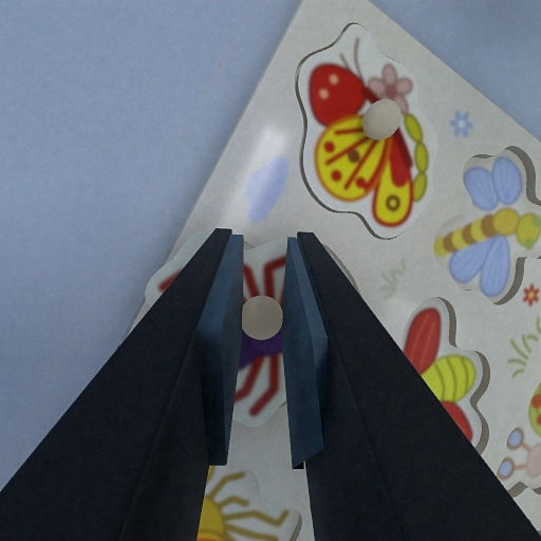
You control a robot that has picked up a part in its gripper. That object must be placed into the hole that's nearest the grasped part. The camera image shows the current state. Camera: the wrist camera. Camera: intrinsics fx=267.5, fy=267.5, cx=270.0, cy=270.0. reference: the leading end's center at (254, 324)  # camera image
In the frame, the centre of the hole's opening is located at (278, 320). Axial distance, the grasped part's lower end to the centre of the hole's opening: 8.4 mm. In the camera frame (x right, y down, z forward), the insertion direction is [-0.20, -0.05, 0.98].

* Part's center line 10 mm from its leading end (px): (253, 331)
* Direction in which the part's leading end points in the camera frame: [-0.03, -0.01, 1.00]
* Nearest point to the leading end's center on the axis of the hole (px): (284, 326)
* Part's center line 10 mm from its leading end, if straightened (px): (259, 333)
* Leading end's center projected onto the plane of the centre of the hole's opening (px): (250, 318)

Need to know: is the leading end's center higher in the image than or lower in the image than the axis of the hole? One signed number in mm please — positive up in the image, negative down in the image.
1.2

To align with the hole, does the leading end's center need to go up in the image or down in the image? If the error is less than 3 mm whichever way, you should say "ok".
ok

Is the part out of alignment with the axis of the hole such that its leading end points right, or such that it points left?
Right

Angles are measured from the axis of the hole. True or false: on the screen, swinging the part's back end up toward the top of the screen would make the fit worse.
True

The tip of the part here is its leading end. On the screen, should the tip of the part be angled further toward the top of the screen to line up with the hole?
Yes
